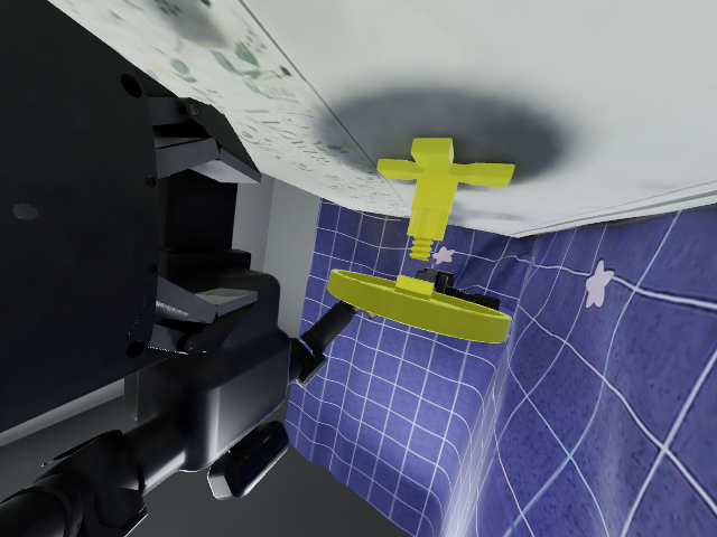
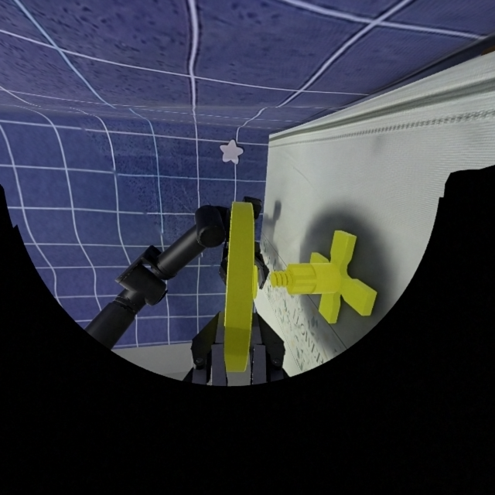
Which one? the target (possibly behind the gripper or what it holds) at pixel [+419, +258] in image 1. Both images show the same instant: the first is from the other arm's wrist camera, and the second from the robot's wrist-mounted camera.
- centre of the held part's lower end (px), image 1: x=415, y=278
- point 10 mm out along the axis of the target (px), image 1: x=417, y=267
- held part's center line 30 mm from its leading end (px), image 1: x=409, y=303
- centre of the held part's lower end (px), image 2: x=255, y=282
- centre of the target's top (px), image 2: x=272, y=279
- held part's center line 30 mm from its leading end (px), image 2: x=231, y=281
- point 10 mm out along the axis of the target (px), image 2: x=265, y=279
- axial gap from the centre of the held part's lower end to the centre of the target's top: 23.7 mm
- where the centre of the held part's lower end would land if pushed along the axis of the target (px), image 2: x=273, y=281
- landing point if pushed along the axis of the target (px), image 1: x=420, y=258
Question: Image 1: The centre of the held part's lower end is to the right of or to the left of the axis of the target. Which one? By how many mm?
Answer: right, 1.0 mm
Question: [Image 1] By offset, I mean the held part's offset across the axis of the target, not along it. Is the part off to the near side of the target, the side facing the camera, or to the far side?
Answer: far
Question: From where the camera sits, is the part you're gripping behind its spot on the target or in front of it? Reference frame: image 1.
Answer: Behind
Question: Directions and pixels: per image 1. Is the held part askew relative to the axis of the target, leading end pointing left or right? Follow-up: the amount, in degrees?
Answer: right, 1.1°
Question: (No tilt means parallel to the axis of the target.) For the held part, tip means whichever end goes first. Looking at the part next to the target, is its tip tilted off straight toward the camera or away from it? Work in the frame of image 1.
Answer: Its tip is tilted off away from the camera.
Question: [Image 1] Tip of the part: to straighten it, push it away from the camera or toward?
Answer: Toward
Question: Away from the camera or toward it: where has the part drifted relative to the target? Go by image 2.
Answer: Toward it
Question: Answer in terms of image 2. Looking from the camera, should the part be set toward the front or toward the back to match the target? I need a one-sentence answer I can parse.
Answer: It should be set toward the back.
